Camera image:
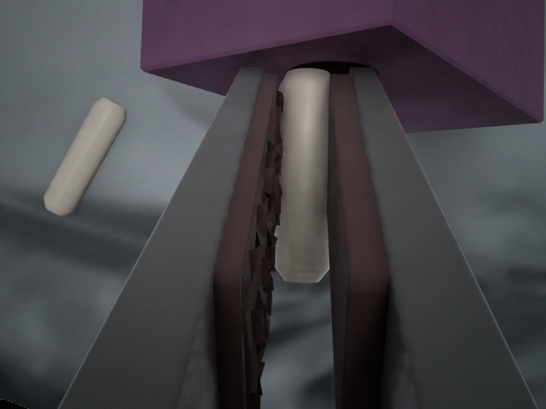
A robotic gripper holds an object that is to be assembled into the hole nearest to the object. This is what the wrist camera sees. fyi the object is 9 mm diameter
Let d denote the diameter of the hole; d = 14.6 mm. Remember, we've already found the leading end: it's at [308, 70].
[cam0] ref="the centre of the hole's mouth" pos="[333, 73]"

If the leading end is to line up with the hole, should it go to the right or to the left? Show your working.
Leading end at [308, 70], hole at [333, 73]
Gap along the axis ≈ 0.4 mm
Pushed straight in, it lands at [308, 67]
Its miss has a component of 24.7 px to the left
Scale that way ≈ 6.35 px/mm
Offset = 24.7 / 6.35 = 3.9 mm
Final answer: right
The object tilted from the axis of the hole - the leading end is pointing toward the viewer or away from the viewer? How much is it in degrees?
toward, 1°
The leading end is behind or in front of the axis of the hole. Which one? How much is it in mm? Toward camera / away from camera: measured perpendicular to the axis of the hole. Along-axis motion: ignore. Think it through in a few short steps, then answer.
Leading end at [308, 70], hole at [333, 73]
Gap along the axis ≈ 0.4 mm
Pushed straight in, it lands at [308, 67]
Its miss has a component of 5.8 px toward the viewer
Scale that way ≈ 1.67 px/mm
Offset = 5.8 / 1.67 = 3.5 mm
Final answer: in front, 3.5 mm
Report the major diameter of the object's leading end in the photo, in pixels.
50 px
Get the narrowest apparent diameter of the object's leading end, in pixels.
12 px
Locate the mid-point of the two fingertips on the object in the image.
[305, 134]
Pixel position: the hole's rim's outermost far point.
[331, 85]
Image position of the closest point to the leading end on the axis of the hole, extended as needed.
[333, 76]
